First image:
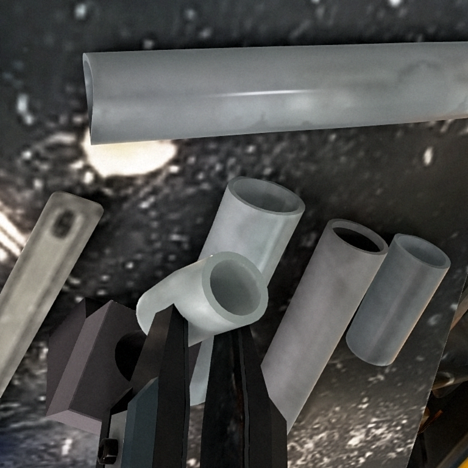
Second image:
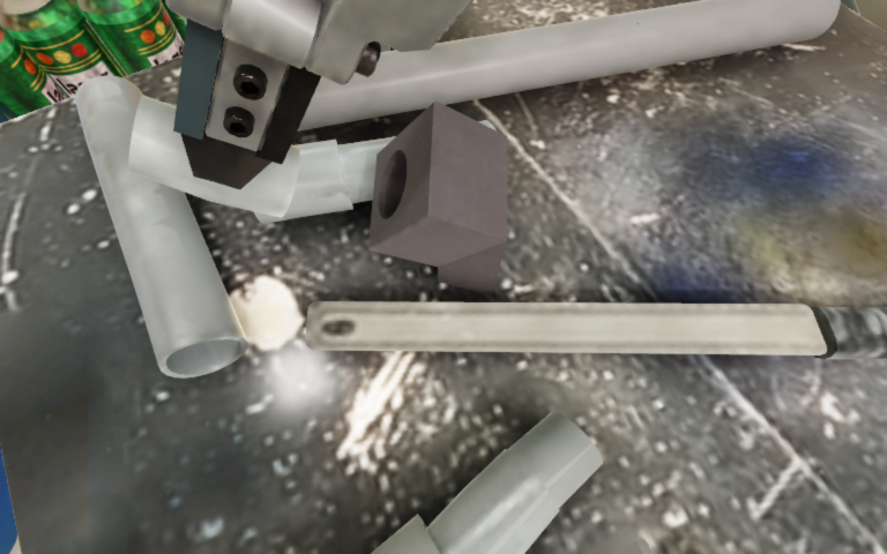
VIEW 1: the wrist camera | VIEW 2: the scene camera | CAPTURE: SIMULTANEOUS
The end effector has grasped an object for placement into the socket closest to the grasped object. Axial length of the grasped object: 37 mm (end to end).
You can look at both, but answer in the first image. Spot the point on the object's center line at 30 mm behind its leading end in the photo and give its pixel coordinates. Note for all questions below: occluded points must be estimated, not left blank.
[222, 293]
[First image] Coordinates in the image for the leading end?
[170, 317]
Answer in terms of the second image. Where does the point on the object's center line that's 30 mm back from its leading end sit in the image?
[169, 143]
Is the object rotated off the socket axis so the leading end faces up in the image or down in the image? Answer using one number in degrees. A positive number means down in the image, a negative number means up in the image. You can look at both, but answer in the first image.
-1
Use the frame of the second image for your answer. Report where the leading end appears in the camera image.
[288, 182]
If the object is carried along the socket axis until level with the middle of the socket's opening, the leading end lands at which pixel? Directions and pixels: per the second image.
[383, 211]
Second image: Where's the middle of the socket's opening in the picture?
[392, 184]
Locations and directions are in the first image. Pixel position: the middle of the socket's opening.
[147, 359]
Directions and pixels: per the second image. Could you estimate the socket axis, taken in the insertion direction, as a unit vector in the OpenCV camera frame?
[0.81, 0.19, 0.55]
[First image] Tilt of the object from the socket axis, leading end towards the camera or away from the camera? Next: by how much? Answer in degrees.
Away, 1 degree
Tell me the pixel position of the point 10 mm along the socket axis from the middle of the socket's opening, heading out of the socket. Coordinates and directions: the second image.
[364, 174]
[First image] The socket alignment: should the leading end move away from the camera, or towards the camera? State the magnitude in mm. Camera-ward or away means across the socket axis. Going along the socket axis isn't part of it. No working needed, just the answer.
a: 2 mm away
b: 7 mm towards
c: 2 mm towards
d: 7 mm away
a
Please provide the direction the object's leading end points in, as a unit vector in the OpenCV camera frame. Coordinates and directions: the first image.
[-0.52, 0.33, 0.79]
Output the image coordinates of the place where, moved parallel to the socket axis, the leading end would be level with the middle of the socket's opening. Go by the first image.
[131, 338]
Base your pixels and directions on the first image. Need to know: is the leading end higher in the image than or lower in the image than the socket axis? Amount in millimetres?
Higher, 9 mm
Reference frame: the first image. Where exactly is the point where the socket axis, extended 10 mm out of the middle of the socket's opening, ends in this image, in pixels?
[159, 354]
